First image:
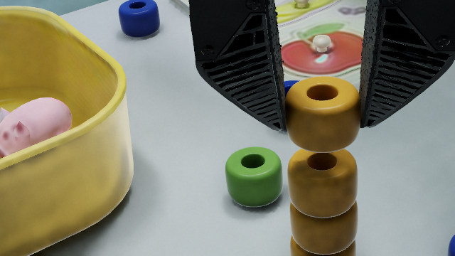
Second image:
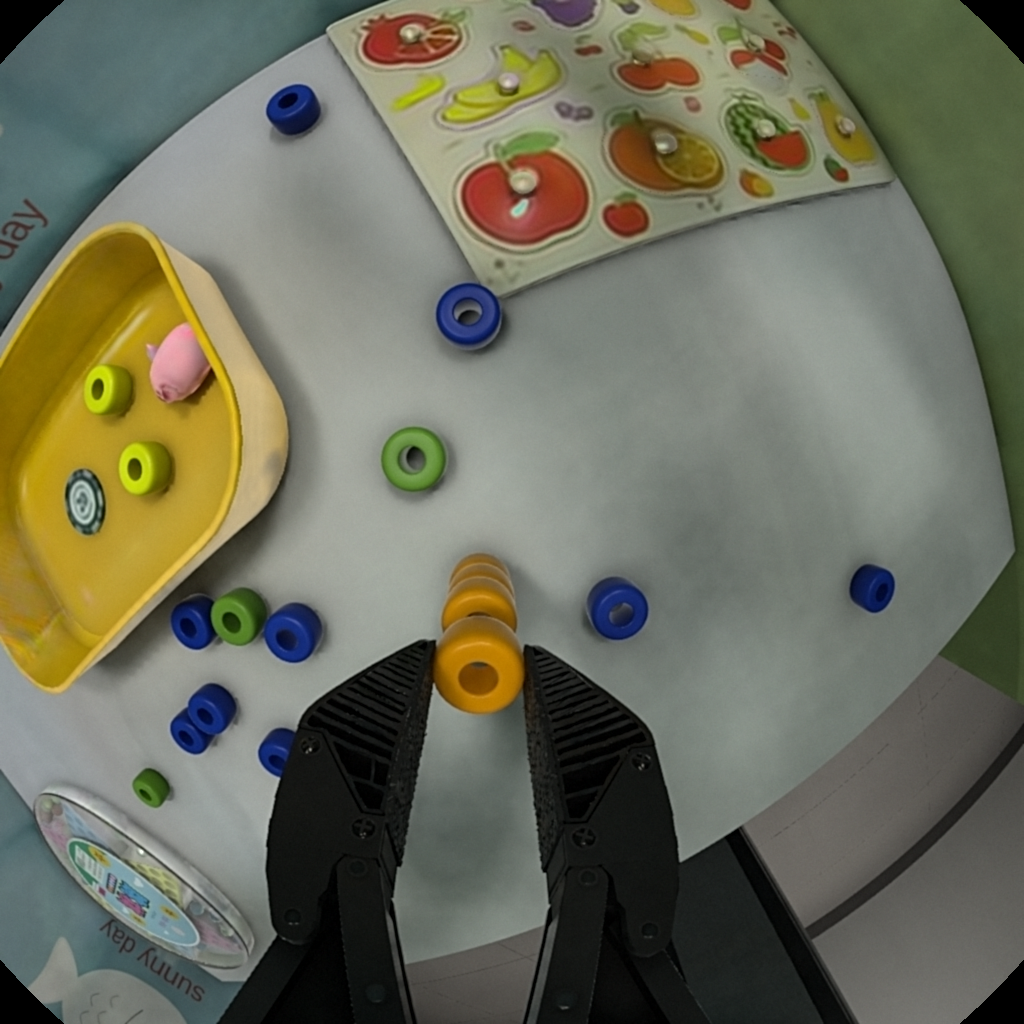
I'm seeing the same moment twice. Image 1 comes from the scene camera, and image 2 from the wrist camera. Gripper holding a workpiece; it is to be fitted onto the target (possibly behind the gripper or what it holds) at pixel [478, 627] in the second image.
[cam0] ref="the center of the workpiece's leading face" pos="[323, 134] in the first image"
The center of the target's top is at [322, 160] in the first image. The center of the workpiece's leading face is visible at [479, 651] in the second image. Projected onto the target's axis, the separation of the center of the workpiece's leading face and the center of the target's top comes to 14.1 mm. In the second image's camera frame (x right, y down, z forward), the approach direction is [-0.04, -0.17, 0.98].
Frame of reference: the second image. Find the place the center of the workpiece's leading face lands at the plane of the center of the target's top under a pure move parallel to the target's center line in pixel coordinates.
[480, 633]
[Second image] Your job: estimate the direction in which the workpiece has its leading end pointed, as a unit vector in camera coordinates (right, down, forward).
[-0.05, -0.16, 0.99]
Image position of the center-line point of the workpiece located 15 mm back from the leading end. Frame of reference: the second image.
[478, 673]
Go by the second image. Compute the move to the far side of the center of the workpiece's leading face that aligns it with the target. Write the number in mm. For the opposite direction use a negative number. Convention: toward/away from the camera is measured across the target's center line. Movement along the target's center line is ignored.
-2.5
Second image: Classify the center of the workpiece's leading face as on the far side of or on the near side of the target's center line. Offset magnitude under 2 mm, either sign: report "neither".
Far side
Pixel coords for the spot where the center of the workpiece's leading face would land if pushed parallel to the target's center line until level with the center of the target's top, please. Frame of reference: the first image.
[324, 164]
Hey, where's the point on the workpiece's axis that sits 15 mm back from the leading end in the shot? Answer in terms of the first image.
[322, 101]
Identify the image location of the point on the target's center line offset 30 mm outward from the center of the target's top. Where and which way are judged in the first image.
[320, 96]
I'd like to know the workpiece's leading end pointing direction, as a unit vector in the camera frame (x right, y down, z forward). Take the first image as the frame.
[0.08, 0.83, 0.55]
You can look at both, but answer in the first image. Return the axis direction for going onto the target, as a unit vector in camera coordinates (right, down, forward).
[0.09, 0.83, 0.55]
